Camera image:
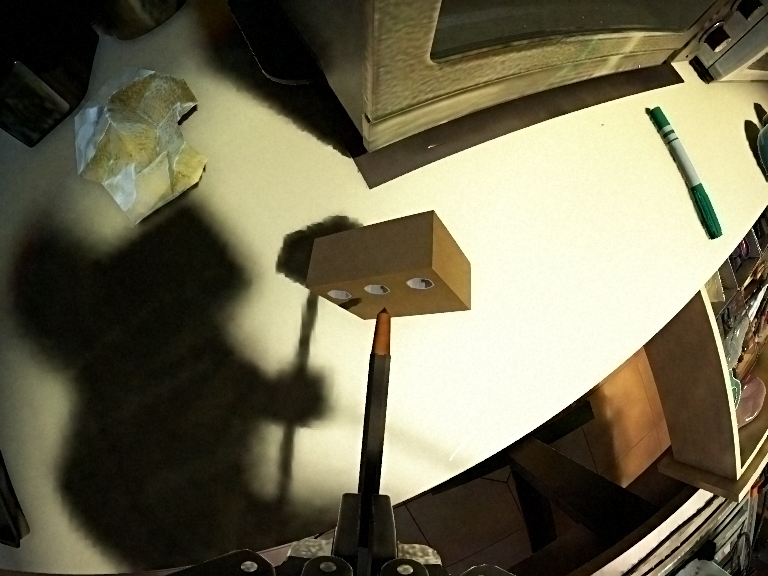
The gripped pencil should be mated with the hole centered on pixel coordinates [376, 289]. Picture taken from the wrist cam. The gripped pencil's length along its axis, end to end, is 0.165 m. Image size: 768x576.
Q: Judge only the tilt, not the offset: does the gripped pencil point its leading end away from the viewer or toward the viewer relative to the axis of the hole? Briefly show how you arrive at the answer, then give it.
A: If it were straight, the gripped pencil would be seen about 71° from end-on
It's seen about 76° from end-on
Its tail end leans 76 - 71 = 5° away from the viewer, so its leading end points toward the viewer
So: Toward
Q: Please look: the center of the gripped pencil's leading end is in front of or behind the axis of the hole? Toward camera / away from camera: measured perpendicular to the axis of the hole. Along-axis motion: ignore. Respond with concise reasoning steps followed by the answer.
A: Leading end at (384, 307), hole at (376, 289)
Gap along the axis ≈ 9.1 mm
Pushed straight in, it lands at (386, 285)
Its miss has a component of 5.6 px toward the viewer
Scale that way ≈ 0.95 px/mm
Offset = 5.6 / 0.95 = 5.9 mm
So: In front
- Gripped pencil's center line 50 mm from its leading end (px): (373, 440)
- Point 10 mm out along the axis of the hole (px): (374, 313)
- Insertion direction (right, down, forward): [0.09, -0.92, 0.38]
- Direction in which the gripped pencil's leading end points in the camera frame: [0.08, -0.95, 0.30]
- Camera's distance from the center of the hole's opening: 13.8 cm
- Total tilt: 5°
